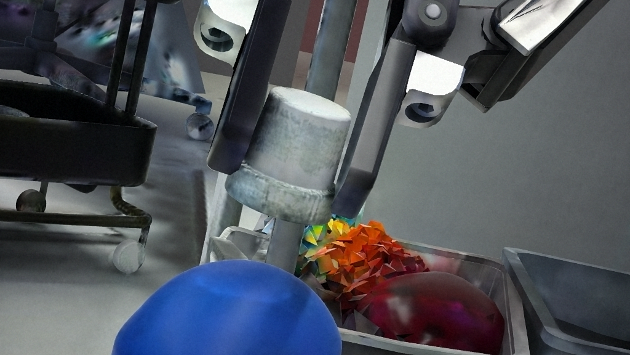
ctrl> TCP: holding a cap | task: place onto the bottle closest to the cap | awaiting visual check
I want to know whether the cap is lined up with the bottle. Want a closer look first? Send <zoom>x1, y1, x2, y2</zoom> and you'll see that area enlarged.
<zoom>70, 15, 410, 355</zoom>
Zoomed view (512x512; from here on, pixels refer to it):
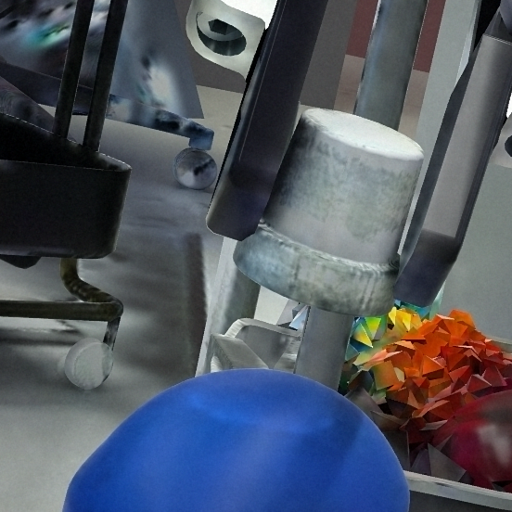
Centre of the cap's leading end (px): x=311, y=283
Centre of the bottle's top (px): x=284, y=376
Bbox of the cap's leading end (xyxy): [231, 249, 391, 319]
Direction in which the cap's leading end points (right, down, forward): [-0.32, 0.92, 0.25]
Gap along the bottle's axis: 16 mm
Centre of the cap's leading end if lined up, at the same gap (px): x=306, y=276
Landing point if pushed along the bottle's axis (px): x=289, y=384
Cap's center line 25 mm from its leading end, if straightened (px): x=348, y=122
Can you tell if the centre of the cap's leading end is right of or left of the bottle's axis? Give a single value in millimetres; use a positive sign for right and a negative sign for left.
+1
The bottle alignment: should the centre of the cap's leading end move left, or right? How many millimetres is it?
Left, 1 mm
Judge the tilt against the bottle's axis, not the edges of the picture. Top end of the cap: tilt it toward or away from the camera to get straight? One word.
away
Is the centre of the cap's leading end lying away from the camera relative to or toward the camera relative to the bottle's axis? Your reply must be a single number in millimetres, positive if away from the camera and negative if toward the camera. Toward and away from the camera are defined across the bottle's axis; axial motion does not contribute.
-5
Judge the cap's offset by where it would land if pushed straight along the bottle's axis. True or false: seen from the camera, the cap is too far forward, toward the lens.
True
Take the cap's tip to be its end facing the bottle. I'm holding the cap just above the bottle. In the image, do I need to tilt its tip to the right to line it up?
Yes
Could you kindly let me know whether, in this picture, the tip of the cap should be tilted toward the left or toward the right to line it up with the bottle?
The tip should be tilted toward the right.
